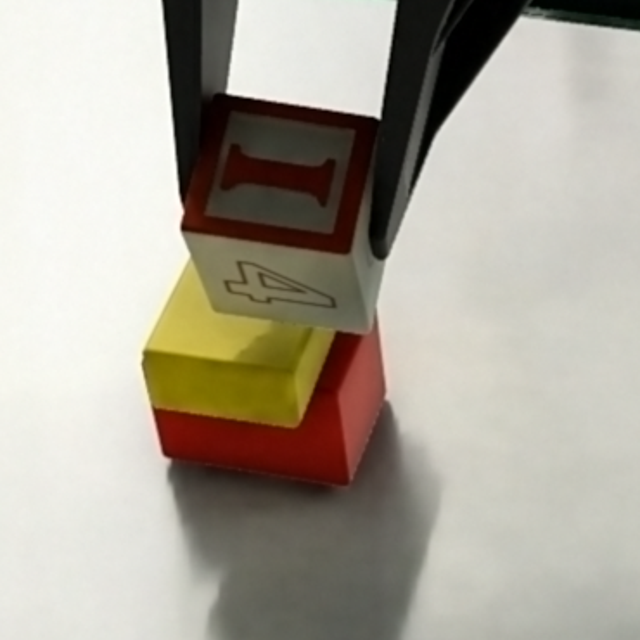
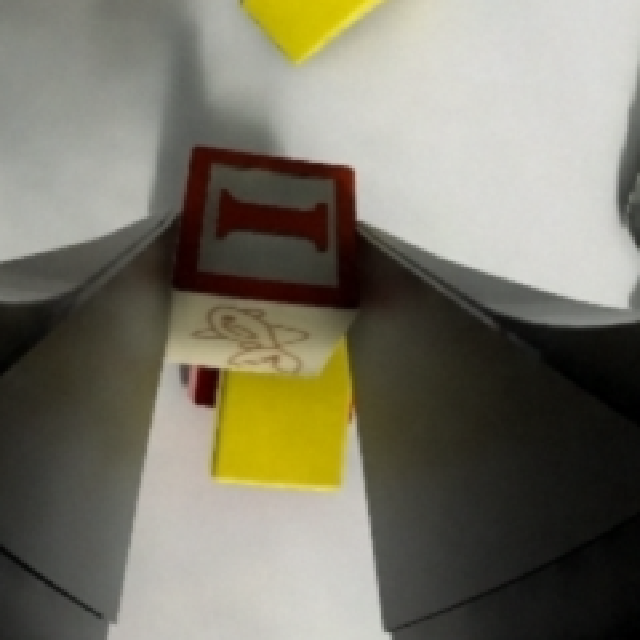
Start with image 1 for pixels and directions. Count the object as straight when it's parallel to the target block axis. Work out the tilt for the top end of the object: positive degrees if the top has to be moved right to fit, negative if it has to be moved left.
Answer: +6°

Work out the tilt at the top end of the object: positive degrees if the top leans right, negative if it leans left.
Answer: -6°

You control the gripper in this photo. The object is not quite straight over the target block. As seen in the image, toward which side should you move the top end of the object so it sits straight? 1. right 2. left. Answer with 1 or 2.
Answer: 1

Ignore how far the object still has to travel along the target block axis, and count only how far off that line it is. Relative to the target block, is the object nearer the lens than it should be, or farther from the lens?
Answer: Nearer

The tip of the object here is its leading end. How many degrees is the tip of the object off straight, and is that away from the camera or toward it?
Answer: 22°, away from the camera

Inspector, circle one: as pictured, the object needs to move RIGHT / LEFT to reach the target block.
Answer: Left
